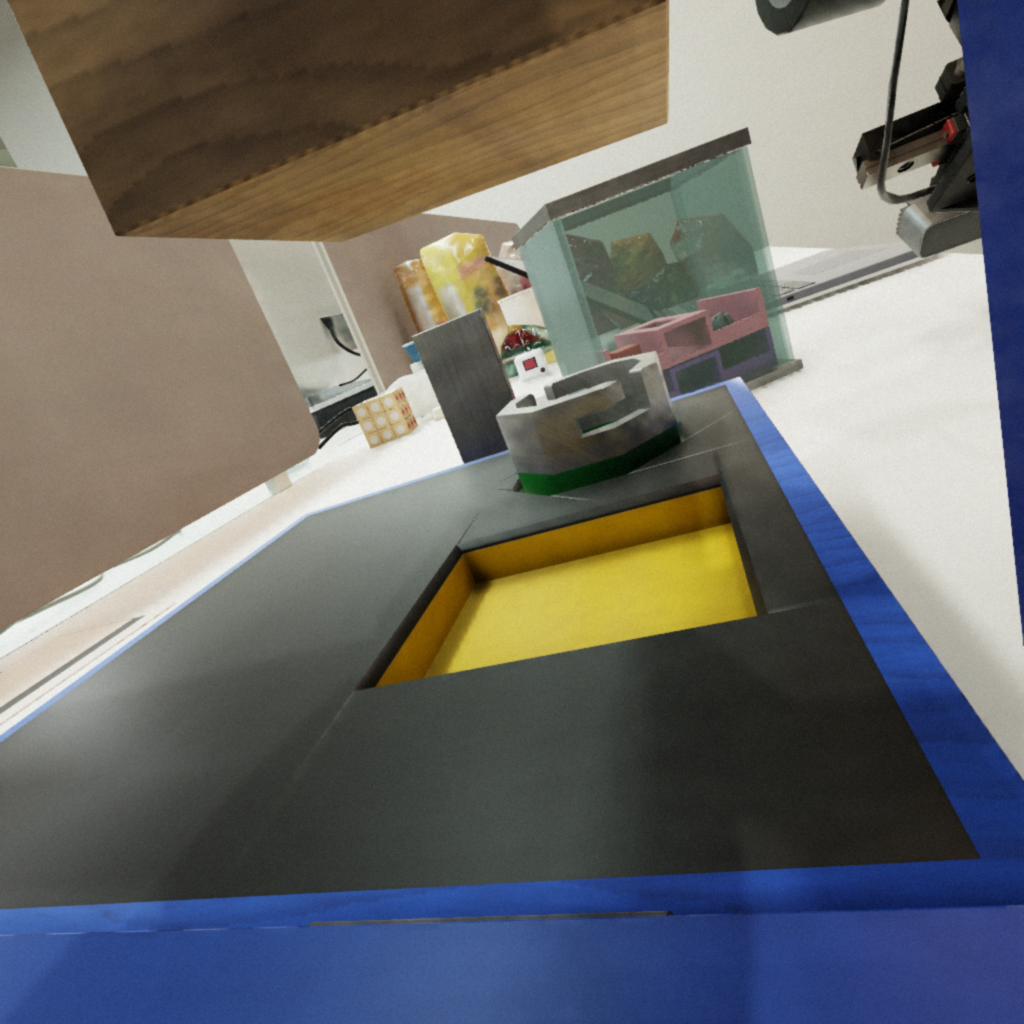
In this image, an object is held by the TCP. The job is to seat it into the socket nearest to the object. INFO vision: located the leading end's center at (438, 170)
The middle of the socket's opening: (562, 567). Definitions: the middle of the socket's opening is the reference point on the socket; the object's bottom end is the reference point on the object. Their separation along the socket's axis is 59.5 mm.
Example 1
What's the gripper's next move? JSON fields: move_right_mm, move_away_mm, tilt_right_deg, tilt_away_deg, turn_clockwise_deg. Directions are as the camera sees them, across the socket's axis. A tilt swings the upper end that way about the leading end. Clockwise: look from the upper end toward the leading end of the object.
{"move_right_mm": -3.2, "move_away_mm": 13.3, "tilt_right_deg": -5, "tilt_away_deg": 2, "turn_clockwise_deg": -1}
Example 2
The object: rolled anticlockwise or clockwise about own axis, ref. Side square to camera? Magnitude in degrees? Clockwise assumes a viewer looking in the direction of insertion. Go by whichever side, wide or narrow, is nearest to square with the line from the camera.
clockwise, 17°
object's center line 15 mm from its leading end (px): (396, 22)
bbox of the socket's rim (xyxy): [356, 473, 764, 689]
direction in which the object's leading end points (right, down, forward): [0.27, 0.91, 0.33]
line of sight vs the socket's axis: 66°
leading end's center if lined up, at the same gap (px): (423, 203)
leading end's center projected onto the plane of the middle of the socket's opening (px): (594, 595)
